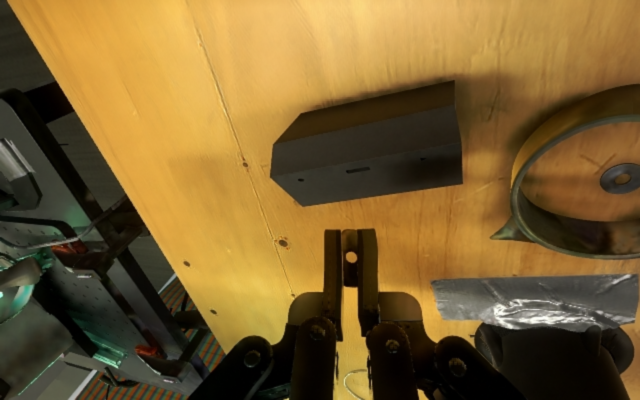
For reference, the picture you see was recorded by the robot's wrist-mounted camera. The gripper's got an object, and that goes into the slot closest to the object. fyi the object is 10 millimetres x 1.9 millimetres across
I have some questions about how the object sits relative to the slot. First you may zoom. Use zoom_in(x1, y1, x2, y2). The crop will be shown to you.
zoom_in(230, 100, 430, 300)
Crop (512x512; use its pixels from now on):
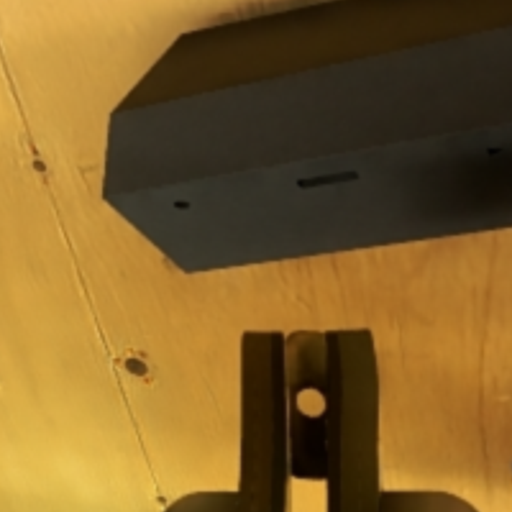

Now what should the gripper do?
Tilt the object's rear end 6° further from the camera, pivoting on its leading end. Twist it 27° anticlockwise, as seen from its rear end. Move the object 3.8 mm to the right and 0.7 mm further from the camera. Then push it straight in.

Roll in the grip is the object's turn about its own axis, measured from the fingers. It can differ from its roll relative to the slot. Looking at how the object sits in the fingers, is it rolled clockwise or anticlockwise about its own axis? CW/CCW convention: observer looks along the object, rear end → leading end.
Clockwise

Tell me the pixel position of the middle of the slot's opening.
(327, 179)

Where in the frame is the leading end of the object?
(310, 332)

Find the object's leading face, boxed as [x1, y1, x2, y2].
[285, 327, 335, 336]

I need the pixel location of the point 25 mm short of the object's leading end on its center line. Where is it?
(311, 474)

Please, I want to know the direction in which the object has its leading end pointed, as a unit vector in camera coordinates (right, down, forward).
[0.04, -0.86, 0.51]

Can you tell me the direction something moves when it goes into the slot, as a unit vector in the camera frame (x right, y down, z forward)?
[0.02, -0.91, 0.41]

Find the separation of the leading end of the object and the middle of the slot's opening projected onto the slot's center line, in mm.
30.5 mm

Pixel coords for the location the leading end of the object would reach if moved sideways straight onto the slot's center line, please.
(332, 333)

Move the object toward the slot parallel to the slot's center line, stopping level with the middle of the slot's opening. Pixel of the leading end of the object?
(307, 178)
